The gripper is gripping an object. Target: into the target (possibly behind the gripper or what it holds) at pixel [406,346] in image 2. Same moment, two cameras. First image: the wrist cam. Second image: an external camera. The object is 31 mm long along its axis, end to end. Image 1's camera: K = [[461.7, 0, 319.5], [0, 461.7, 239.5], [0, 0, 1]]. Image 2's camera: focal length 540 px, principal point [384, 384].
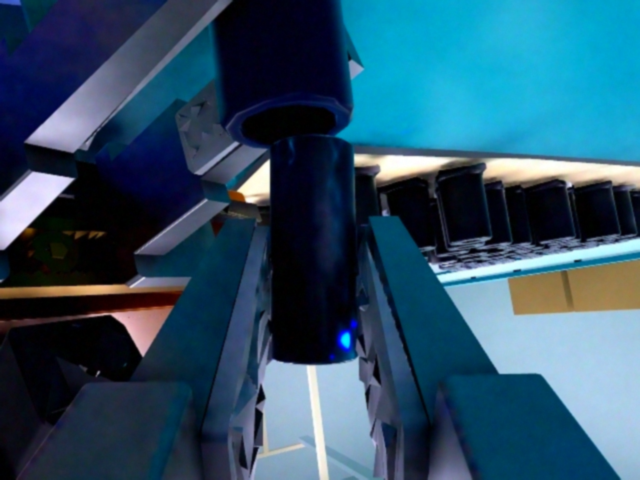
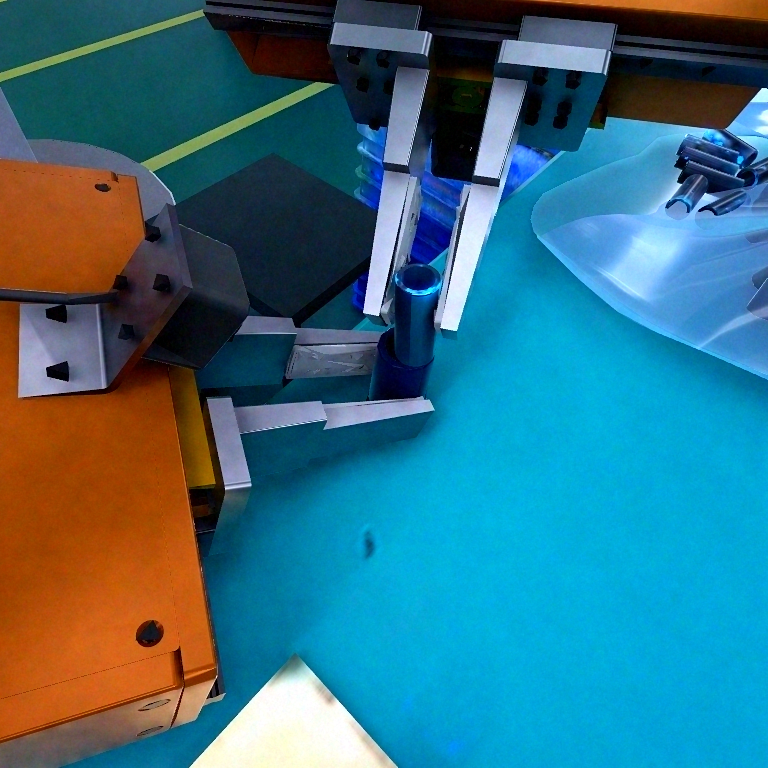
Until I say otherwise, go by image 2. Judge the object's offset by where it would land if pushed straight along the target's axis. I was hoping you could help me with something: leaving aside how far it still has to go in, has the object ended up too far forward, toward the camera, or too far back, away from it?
forward
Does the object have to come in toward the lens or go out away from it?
out
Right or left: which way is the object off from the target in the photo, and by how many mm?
Right, 3 mm
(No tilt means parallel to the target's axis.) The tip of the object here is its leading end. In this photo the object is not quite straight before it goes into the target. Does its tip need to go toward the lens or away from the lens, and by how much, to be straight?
Toward the lens, 2°
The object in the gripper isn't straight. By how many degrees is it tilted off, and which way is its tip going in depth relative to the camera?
2°, tip away from the camera
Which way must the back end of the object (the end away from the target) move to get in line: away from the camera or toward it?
Away from the camera
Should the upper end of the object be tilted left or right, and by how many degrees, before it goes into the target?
Right, 6 degrees
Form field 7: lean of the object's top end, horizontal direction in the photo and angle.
Left, 6°
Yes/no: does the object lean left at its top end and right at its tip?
yes
